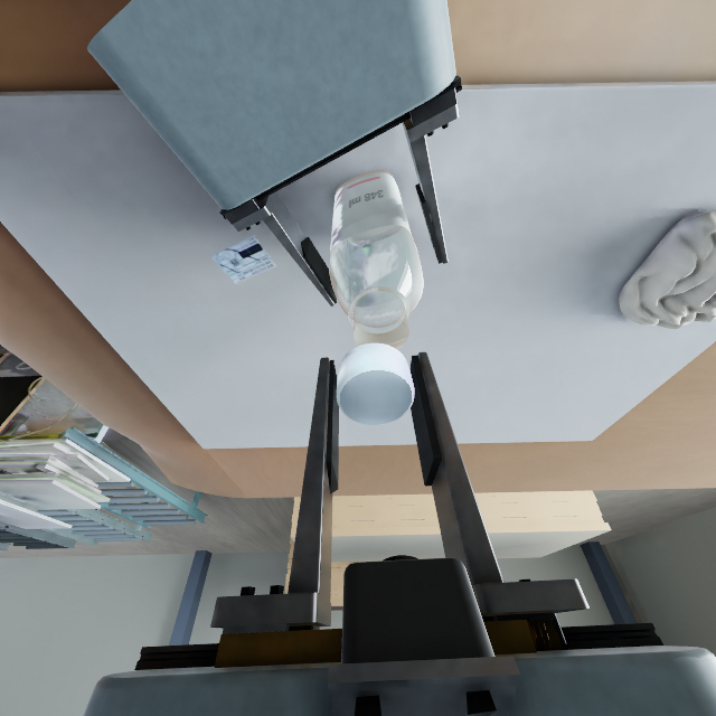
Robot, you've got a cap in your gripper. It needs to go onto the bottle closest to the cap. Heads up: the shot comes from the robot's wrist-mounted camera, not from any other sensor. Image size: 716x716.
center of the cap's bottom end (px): [373, 373]
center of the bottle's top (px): [381, 335]
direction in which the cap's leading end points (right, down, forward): [-0.02, -0.56, 0.83]
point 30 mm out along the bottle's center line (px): [385, 375]
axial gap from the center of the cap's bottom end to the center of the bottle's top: 29 mm
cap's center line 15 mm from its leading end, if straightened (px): [374, 396]
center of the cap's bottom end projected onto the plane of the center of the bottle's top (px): [370, 335]
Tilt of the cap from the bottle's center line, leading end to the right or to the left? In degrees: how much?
2° left
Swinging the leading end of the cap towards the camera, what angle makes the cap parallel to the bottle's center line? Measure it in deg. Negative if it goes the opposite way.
+14
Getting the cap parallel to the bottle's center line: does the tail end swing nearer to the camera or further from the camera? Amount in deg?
14° further
